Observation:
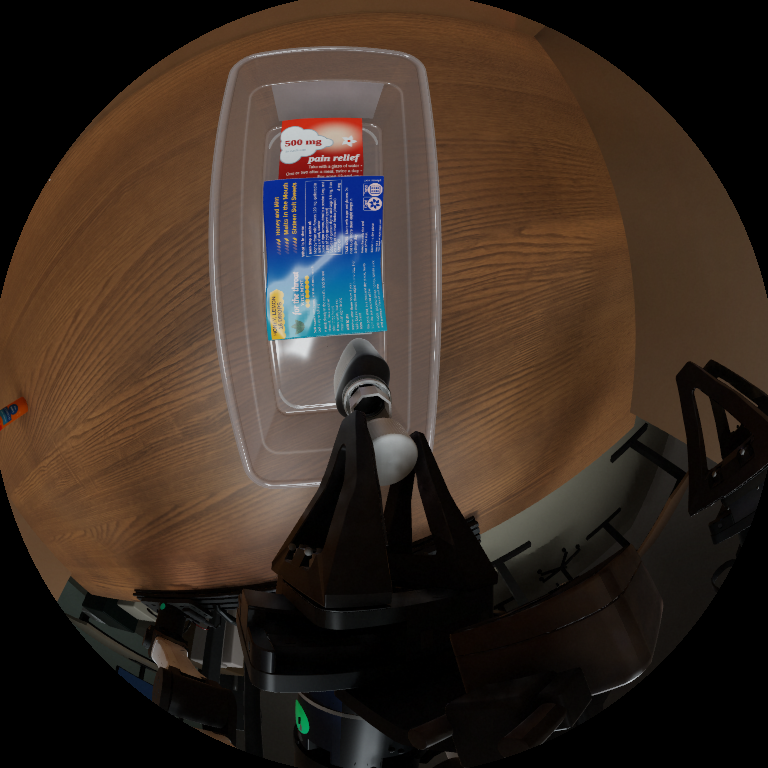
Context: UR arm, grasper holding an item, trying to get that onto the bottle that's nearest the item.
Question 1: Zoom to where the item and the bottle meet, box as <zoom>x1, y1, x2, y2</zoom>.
<zoom>300, 390, 420, 510</zoom>
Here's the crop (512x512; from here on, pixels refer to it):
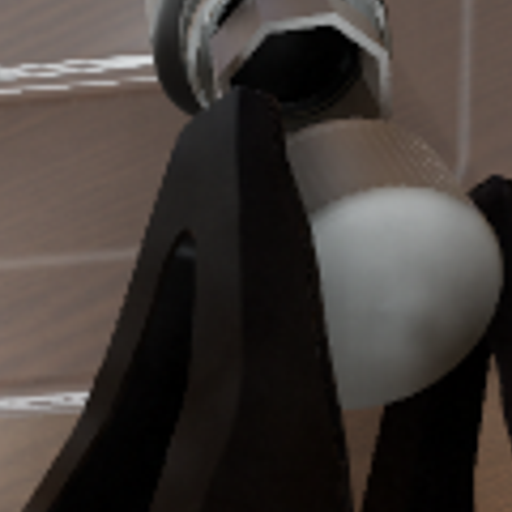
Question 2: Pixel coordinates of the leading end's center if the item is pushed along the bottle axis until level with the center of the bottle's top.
(303, 140)
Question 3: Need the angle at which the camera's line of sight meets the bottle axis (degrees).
27°
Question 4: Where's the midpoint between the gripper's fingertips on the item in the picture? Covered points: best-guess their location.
(368, 168)
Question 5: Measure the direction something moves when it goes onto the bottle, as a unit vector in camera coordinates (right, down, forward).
[-0.20, -0.33, 0.92]
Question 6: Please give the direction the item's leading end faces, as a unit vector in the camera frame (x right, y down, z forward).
[-0.32, -0.32, 0.89]
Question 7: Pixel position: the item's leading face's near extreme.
(297, 129)
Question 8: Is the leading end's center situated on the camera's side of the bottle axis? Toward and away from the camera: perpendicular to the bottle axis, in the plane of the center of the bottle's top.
no
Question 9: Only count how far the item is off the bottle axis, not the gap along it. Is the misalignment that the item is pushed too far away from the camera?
Yes
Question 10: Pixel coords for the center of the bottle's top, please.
(306, 97)
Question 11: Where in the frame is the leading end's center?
(335, 232)
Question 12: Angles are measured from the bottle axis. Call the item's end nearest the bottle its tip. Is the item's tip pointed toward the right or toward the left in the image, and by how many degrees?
Toward the left, 6°
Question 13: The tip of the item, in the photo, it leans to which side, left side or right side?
left
